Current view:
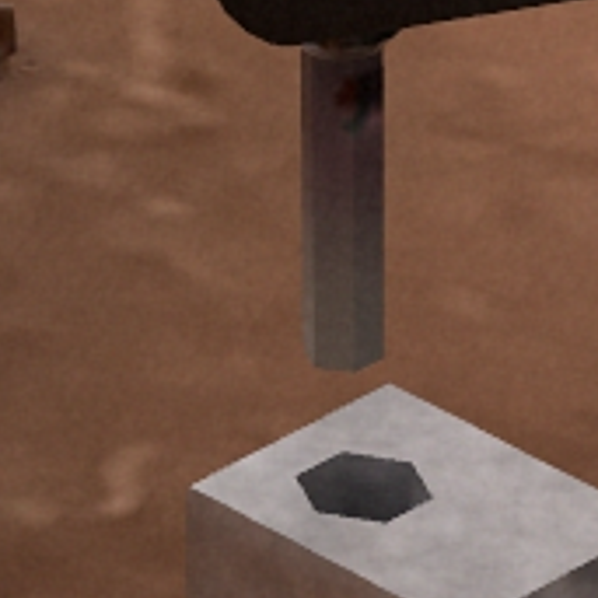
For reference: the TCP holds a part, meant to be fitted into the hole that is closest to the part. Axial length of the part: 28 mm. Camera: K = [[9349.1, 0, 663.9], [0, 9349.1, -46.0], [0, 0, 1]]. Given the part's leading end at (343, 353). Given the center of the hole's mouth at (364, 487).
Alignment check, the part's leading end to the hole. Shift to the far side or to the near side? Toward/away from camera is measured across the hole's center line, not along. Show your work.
Lower end at (343, 353), hole at (364, 487)
Gap along the axis ≈ 7.6 mm
Pushed straight in, it lands at (341, 471)
Its miss has a component of 14.8 px to the far side
Scale that way ≈ 9.47 px/mm
Offset = 14.8 / 9.47 = 1.6 mm
So: near side
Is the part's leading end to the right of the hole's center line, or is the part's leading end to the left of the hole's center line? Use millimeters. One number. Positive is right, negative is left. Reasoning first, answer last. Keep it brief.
Lower end at (343, 353), hole at (364, 487)
Gap along the axis ≈ 7.6 mm
Pushed straight in, it lands at (341, 471)
Its miss has a component of 23.0 px left
Scale that way ≈ 18.17 px/mm
Offset = 23.0 / 18.17 = 1.3 mm
So: -1.3
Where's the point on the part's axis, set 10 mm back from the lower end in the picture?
(342, 191)
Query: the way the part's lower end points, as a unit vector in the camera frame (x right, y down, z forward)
[-0.01, 0.90, 0.44]
